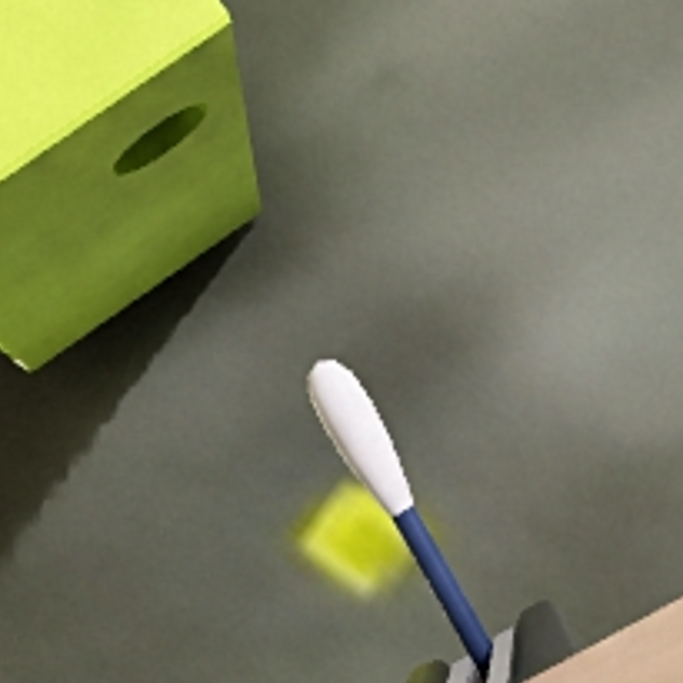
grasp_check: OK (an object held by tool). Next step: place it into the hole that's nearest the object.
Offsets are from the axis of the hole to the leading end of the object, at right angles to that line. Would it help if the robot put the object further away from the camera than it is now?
No
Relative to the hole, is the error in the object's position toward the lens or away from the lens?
Away from the lens
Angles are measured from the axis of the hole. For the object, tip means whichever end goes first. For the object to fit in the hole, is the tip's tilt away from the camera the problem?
No
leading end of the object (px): [317, 362]
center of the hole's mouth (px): [160, 139]
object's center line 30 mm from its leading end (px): [484, 656]
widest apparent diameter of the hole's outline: 118 px
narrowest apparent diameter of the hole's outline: 28 px
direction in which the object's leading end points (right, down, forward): [-0.49, -0.87, -0.11]
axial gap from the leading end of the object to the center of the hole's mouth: 23.3 mm
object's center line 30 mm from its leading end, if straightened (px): [516, 639]
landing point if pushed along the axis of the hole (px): [163, 146]
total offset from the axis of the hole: 2.5 mm
